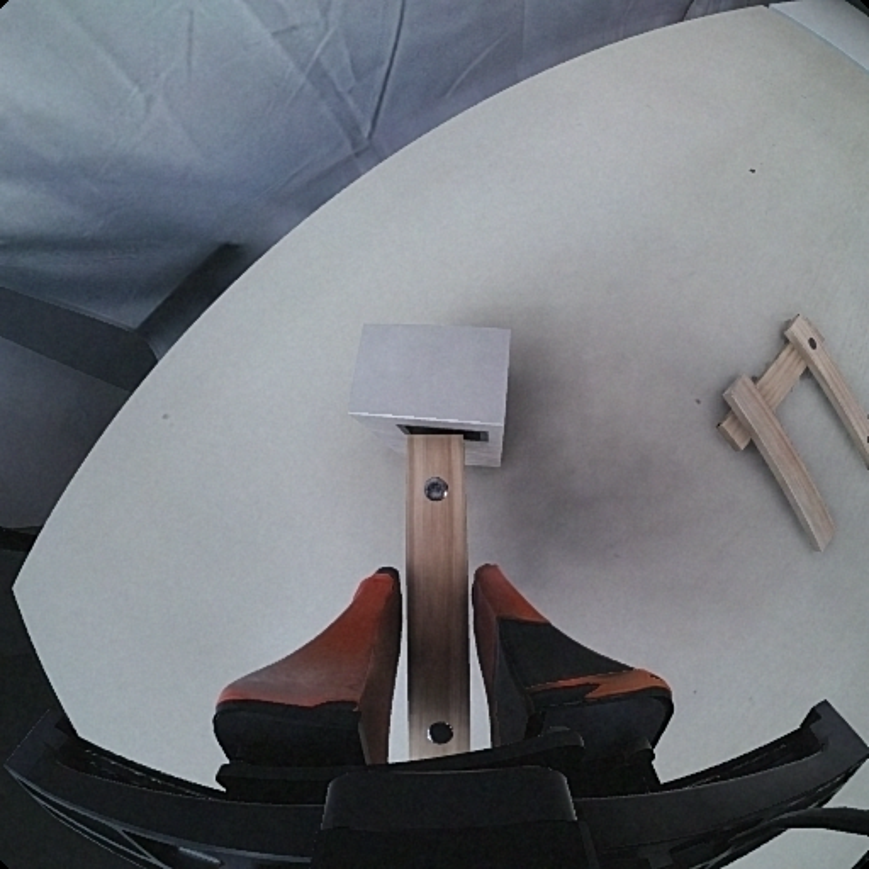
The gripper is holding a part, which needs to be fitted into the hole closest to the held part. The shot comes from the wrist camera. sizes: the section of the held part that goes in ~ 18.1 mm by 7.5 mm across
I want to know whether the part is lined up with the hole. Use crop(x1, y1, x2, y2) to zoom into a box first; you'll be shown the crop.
crop(330, 420, 560, 650)
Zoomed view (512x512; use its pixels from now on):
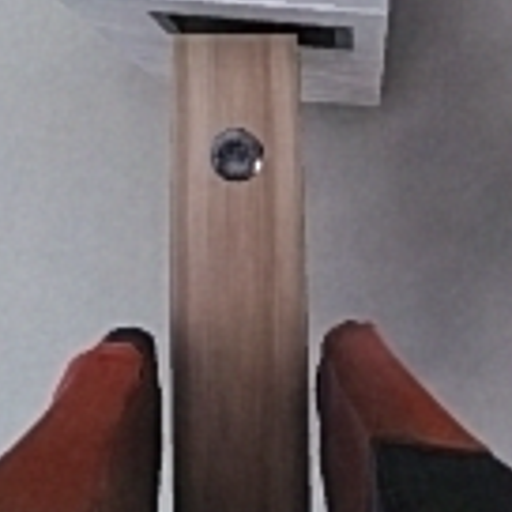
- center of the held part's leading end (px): (234, 41)

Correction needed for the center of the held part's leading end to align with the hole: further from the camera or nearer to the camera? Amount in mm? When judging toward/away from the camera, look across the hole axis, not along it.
Unclear from this view: somewhere between 5 mm nearer and 6 mm further. A closer look or another angle would help.
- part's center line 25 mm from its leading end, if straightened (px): (214, 211)
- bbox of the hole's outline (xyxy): [165, 14, 336, 47]

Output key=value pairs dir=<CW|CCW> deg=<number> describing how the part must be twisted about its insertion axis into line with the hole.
dir=CCW deg=10

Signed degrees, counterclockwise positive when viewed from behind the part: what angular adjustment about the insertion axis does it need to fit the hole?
+10
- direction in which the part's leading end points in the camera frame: [-0.01, -0.93, 0.36]

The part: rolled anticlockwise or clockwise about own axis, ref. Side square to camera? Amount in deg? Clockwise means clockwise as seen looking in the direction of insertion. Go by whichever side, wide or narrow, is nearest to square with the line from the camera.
clockwise, 3 degrees
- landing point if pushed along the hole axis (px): (235, 29)
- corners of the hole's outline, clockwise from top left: (165, 14), (333, 27), (336, 47), (183, 34)
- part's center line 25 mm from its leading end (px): (236, 210)

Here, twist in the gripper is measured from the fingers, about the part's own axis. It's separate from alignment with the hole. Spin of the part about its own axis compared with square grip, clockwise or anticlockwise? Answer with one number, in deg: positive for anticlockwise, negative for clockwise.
-2

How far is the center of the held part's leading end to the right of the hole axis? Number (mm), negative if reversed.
-3

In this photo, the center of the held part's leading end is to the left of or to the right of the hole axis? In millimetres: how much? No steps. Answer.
left, 3 mm

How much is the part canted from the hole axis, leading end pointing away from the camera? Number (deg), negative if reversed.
9
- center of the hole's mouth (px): (254, 31)

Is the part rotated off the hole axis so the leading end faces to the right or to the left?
left

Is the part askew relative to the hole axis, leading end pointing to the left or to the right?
left
